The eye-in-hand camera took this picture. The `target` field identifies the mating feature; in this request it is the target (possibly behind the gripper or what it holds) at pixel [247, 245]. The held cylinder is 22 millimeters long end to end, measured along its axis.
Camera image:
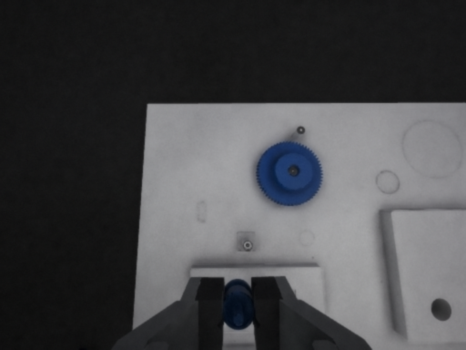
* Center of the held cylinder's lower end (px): [237, 295]
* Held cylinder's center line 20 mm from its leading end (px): [238, 316]
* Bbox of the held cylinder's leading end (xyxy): [222, 278, 252, 312]
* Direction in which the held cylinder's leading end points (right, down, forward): [0.01, 0.24, 0.97]
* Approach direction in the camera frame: [-0.01, 0.15, 0.99]
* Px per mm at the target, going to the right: 1.2
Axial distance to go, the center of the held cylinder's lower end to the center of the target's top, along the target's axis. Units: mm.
Unclear when looking along the axis: probably 60 to 78 mm. A side view would help.
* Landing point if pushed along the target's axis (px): [234, 254]
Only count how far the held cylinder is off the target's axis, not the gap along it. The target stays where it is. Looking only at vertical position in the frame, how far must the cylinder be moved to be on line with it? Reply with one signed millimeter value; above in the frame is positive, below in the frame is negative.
+7.0 mm
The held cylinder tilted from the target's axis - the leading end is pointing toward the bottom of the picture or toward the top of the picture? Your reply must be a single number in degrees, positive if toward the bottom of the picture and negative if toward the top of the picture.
5
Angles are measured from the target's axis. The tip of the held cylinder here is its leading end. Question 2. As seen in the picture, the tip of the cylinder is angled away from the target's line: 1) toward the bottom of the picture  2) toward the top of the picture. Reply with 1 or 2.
1
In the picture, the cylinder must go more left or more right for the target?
More right
